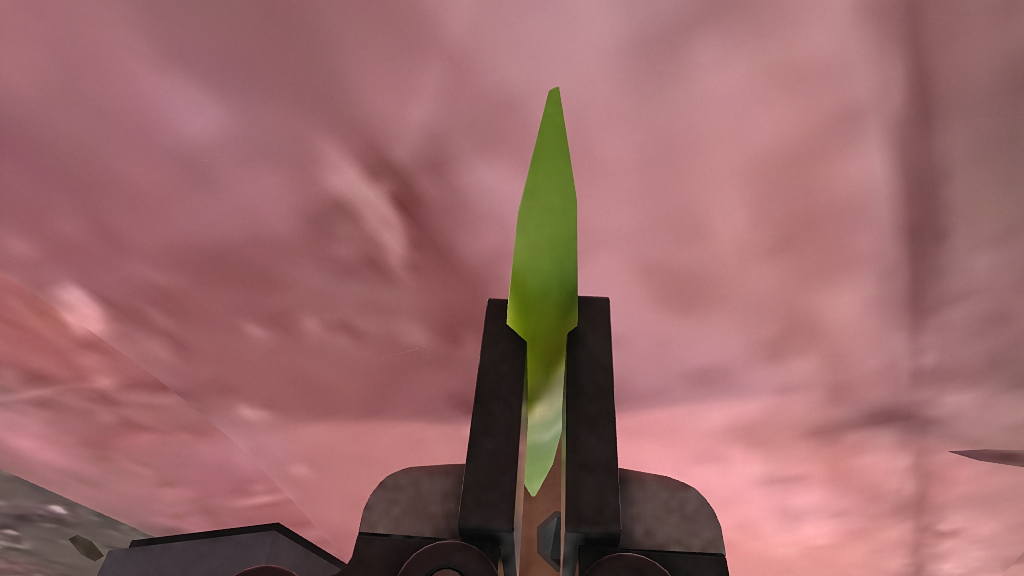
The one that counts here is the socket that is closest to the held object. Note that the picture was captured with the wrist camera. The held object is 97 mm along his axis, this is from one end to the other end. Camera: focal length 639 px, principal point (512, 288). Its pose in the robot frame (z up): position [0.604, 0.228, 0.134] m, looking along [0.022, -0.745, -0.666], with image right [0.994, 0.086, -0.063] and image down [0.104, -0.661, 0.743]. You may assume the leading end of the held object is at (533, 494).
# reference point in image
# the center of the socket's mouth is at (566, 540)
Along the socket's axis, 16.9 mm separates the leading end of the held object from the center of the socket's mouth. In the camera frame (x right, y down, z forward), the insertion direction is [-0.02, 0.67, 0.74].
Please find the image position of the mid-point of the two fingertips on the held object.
(546, 341)
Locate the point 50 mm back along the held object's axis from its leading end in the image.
(539, 354)
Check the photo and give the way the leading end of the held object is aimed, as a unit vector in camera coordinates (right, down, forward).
[0.00, 0.69, 0.72]
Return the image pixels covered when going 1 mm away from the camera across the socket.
4.3
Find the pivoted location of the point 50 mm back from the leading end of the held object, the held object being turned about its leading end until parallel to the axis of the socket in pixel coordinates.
(546, 361)
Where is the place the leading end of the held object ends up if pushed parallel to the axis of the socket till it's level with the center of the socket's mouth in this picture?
(530, 524)
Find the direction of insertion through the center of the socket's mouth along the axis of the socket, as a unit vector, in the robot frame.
[0.07, -1.00, 0.00]
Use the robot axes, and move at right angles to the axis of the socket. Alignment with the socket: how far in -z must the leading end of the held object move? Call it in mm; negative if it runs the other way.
-3.2
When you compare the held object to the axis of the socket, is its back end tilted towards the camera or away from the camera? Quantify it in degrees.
Away, 2°
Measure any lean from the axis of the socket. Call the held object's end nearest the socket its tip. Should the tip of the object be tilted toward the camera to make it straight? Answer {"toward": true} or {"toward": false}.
{"toward": false}
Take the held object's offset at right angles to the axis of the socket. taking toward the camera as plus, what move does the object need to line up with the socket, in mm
+2.0 mm
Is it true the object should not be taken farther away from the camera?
Yes
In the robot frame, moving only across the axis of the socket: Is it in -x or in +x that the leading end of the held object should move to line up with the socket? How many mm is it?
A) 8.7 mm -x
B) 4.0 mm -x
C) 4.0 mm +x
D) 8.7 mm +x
D
